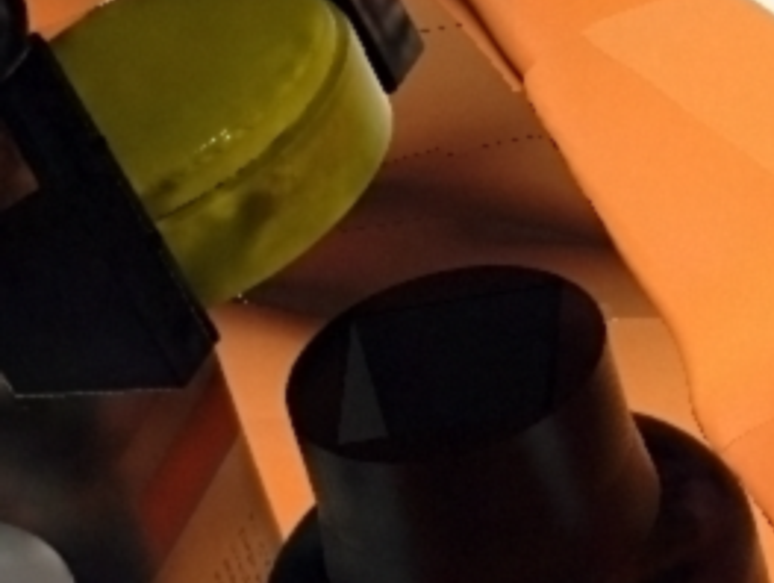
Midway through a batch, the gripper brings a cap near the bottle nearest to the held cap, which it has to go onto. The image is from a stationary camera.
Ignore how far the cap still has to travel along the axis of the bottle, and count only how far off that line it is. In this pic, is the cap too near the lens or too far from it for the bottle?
Too far
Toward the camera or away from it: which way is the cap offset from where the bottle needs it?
Away
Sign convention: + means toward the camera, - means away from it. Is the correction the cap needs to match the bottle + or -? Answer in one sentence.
The correction is +.
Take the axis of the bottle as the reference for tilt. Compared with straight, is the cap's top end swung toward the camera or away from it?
The top end is swung away from the camera.
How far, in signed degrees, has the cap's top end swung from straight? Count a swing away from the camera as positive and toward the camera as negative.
+3°
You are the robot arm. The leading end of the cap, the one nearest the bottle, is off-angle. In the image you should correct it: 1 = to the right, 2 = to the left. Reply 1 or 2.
2
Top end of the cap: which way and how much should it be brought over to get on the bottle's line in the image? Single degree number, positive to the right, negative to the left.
12°
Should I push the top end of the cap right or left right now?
Right
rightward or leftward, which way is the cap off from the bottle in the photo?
leftward
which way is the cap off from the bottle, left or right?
left
